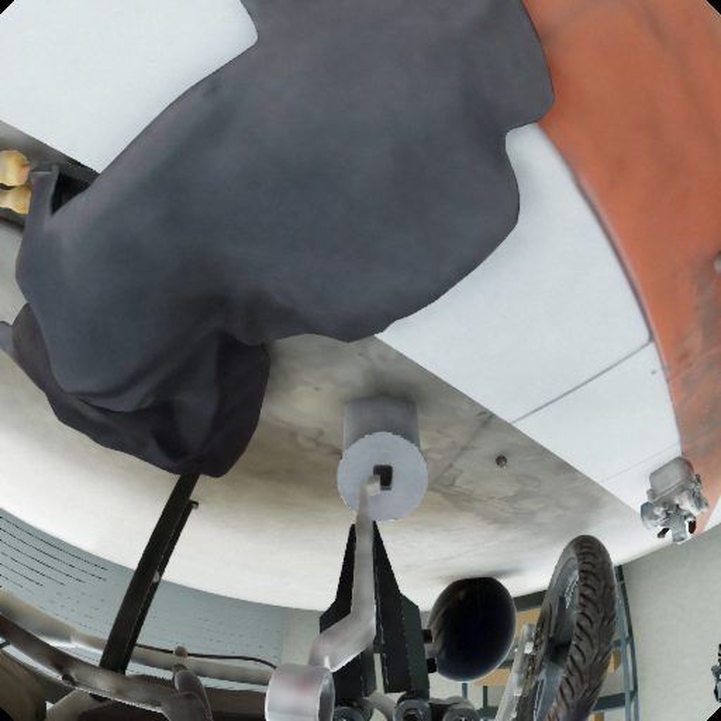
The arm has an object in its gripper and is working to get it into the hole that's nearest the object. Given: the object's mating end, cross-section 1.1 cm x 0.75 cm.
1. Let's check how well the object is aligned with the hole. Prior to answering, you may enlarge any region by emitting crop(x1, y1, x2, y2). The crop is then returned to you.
crop(300, 410, 450, 560)
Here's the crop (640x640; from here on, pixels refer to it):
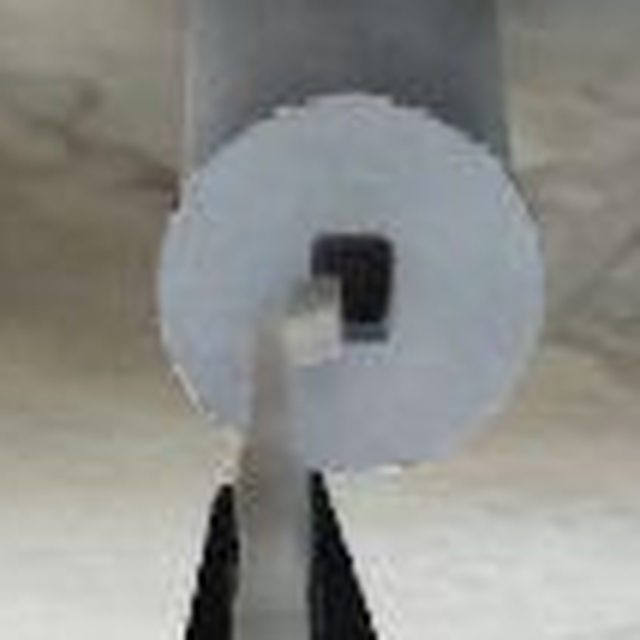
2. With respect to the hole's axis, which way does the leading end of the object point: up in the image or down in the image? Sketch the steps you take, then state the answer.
Leading end at [316, 309]
50 mm back along its center line: [324, 410]
If it were straight, that would be at [310, 385]
The difference has a component of 25.2 px down in the image
At about 9.47 px/mm, that's 25.2 / 9.47 = 2.7 mm
Its rear end leans asin(2.7 / 50) = 3° that way, so its leading end points up in the image
So: Up
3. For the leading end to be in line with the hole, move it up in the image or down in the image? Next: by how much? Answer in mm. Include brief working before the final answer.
Leading end at [316, 309], hole at [351, 289]
Gap along the axis ≈ 1.7 mm
Pushed straight in, it lands at [316, 307]
Its miss has a component of 18.1 px down in the image
Scale that way ≈ 7.19 px/mm
Offset = 18.1 / 7.19 = 2.5 mm
So: 2.5 mm up
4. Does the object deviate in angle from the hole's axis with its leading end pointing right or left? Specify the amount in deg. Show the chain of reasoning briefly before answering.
Leading end at [316, 309]
50 mm back along its center line: [324, 410]
If it were straight, that would be at [310, 385]
The difference has a component of 14.2 px right
At about 9.98 px/mm, that's 14.2 / 9.98 = 1.4 mm
Its rear end leans asin(1.4 / 50) = 2° that way, so its leading end points left
So: 2° left
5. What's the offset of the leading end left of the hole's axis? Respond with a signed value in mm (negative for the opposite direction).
4.7
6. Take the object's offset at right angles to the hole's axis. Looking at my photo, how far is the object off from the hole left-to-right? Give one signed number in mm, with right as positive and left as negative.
-4.7 mm
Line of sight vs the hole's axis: 8°
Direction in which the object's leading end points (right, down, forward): [0.02, 0.14, 0.99]
